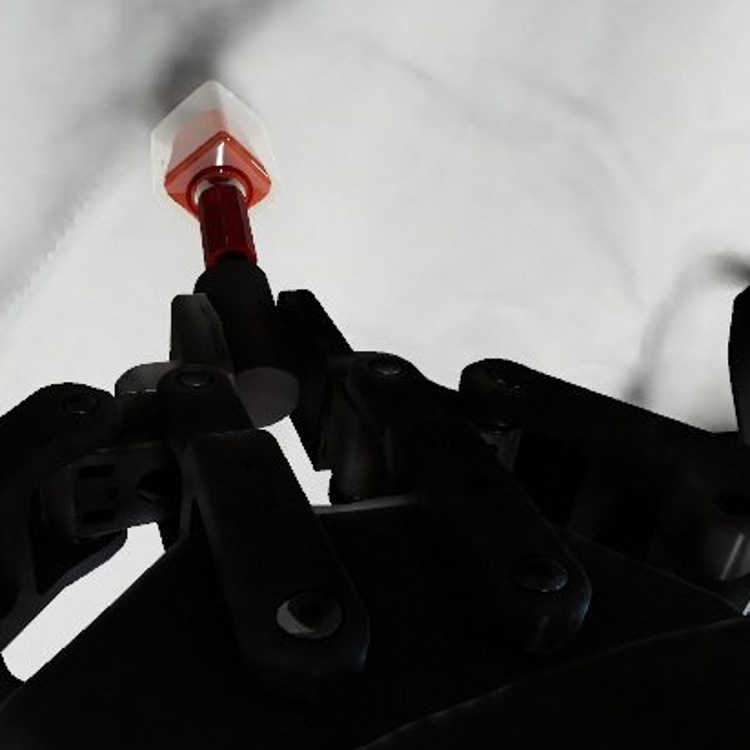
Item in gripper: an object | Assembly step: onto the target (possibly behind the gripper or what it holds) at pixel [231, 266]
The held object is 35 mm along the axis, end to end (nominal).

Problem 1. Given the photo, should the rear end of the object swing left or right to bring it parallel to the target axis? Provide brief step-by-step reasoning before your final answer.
Leading end at [230, 289]
30 mm back along its center line: [253, 383]
If it were straight, that would be at [245, 387]
The difference has a component of 9.1 px right
At about 5.24 px/mm, that's 9.1 / 5.24 = 1.7 mm
Its rear end leans asin(1.7 / 30) = 3° that way, so its leading end points left
Final answer: Left

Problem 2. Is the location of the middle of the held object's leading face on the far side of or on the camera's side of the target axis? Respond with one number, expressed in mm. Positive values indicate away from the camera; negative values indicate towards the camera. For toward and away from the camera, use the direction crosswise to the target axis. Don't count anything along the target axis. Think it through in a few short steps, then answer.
Leading end at [230, 289], target at [231, 266]
Gap along the axis ≈ 15.2 mm
Pushed straight on, it lands at [224, 249]
Its miss has a component of 18.0 px towards the camera
Scale that way ≈ 3.36 px/mm
Offset = 18.0 / 3.36 = 5.4 mm
Final answer: -5.4

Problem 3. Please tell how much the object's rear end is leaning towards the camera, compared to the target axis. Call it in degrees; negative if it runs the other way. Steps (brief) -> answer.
If it were straight, the object would be seen about 40° from end-on
It's seen about 38° from end-on
Its rear end leans 40 - 38 = 2° towards the camera, so its leading end points away from the camera
Final answer: 2
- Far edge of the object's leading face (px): [235, 318]
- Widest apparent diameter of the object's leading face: 76 px
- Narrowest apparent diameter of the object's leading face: 59 px
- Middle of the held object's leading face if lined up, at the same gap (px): [238, 307]
